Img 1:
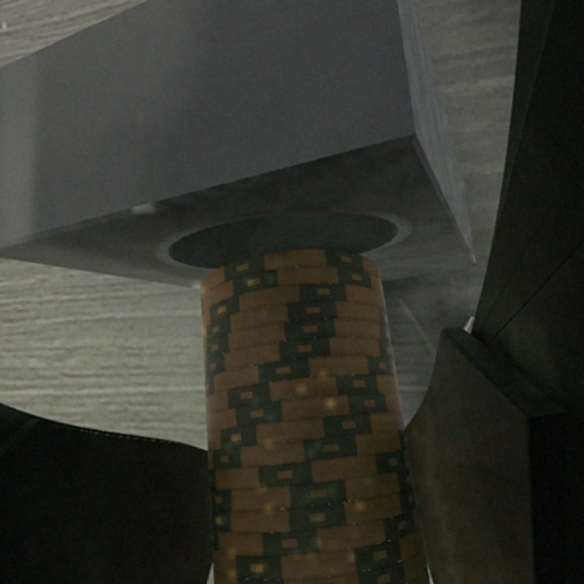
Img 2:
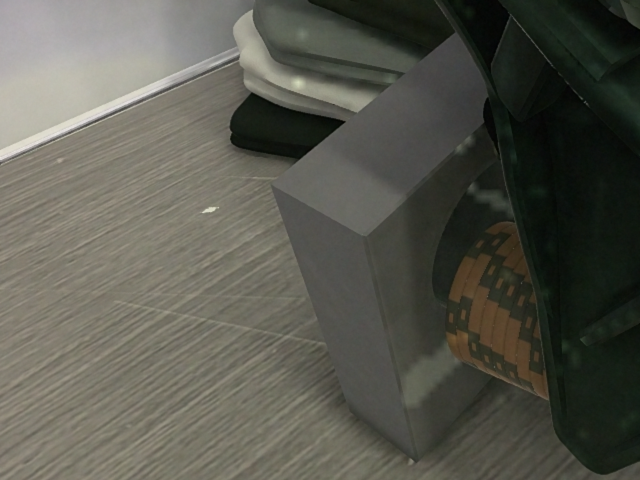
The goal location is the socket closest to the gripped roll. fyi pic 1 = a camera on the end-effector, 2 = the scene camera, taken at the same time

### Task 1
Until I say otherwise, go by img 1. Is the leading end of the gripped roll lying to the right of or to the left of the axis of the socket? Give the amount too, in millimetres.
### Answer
0.6 mm right
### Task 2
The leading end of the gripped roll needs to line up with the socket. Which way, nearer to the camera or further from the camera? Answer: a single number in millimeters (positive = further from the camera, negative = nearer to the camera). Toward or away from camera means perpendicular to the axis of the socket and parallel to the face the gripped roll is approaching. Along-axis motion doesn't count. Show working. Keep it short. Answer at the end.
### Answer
Img 1: leading end at [290, 283], socket at [283, 247]
Img 2: leading end at [489, 292], socket at [485, 234]
Let g be the gap along the axis, d the offset away from img 1's camera, and s the offset to the right in img 1
s ≈ 0.6 mm
In img 1 it looks 8.1 mm out along the axis: 0.98 g + 0.22 d = 8.1
In img 2 it looks 13.2 mm across the axis (down is positive): 0.86 d - 0.52 s = 13.2
Solving: g = 4.7 mm, d = 15.7 mm
=> -15.7
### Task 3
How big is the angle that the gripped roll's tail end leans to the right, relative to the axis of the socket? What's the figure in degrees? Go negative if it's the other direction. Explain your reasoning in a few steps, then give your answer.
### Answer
Leading end at [290, 283]
50 mm back along its center line: [315, 532]
If it were straight, that would be at [314, 521]
The difference has a component of 0.1 px to the right
At about 5.04 px/mm, that's 0.1 / 5.04 = 0.0 mm
Its tail end leans asin(0.0 / 50) = 0° that way
=> 0
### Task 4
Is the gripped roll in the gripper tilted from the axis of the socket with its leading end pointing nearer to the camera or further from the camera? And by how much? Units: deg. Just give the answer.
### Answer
10 degrees further
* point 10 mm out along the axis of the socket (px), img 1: [288, 299]
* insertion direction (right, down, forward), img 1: [-0.10, -0.99, 0.13]
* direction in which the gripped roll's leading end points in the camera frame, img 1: [-0.10, -0.95, 0.30]
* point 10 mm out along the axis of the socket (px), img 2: [518, 251]
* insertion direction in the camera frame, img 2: [-0.69, -0.41, 0.59]
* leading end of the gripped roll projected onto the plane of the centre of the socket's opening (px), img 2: [474, 284]
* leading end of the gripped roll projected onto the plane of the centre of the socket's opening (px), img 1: [288, 262]
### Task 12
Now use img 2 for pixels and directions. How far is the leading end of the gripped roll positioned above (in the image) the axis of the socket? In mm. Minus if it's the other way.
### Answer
-12.9
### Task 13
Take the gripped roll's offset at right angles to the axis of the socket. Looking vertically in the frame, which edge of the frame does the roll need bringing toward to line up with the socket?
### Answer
The top edge
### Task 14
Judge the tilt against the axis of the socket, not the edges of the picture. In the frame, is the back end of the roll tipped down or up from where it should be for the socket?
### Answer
up
